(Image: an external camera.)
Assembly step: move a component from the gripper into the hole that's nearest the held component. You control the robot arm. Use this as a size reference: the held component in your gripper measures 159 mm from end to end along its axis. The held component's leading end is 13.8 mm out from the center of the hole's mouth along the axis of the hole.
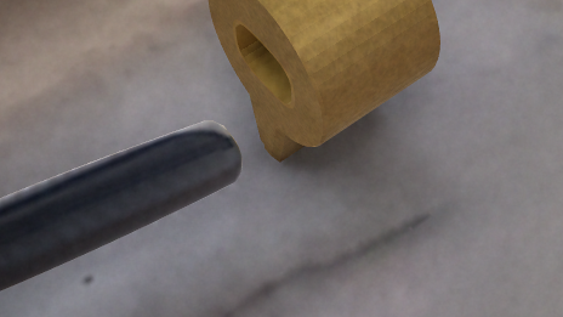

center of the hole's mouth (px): (263, 64)
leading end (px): (235, 144)
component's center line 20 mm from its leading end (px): (131, 189)
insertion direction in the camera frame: [0.79, -0.51, 0.34]
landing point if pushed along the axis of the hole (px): (296, 105)
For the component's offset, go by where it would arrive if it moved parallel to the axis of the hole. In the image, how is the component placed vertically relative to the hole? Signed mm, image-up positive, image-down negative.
-10 mm
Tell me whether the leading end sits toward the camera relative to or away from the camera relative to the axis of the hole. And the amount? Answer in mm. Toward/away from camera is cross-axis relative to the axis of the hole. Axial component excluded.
toward, 4 mm
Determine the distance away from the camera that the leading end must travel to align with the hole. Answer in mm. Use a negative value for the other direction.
4
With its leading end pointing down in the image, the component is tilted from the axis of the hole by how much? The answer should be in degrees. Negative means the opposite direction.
9.3
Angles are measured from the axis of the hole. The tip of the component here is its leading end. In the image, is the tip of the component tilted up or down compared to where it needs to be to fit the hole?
down
